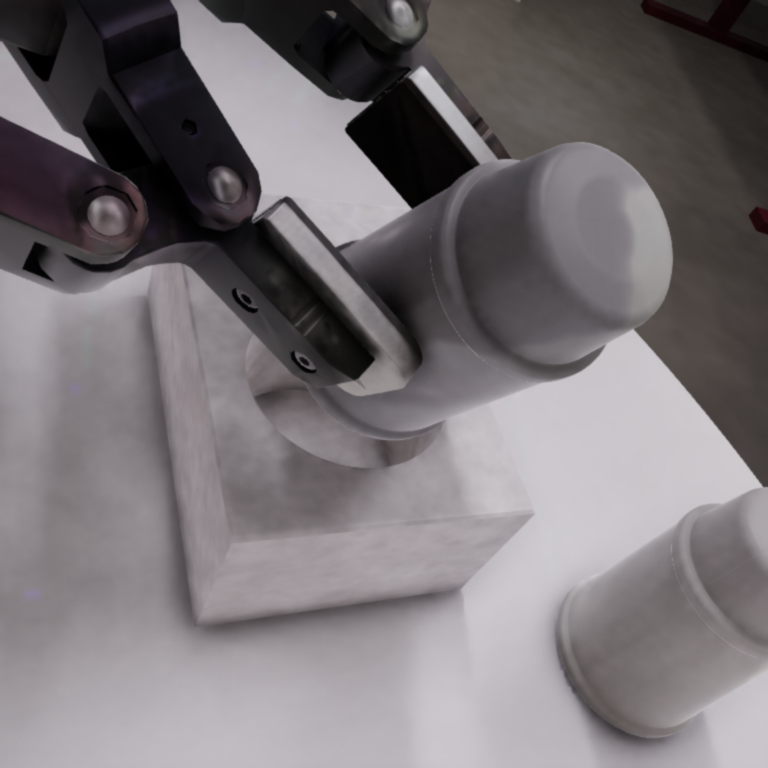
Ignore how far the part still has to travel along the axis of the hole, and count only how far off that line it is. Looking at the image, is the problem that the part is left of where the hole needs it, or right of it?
It's right of it.
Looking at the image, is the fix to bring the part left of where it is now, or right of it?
The fix is to bring it left.
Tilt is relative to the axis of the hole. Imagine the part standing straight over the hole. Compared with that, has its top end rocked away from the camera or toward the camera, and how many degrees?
Toward the camera, 20 degrees.
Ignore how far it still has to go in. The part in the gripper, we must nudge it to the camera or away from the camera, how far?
Away from the camera, 1.6 mm.
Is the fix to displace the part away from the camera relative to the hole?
Yes
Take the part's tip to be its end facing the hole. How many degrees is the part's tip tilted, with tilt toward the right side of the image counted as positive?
-18°
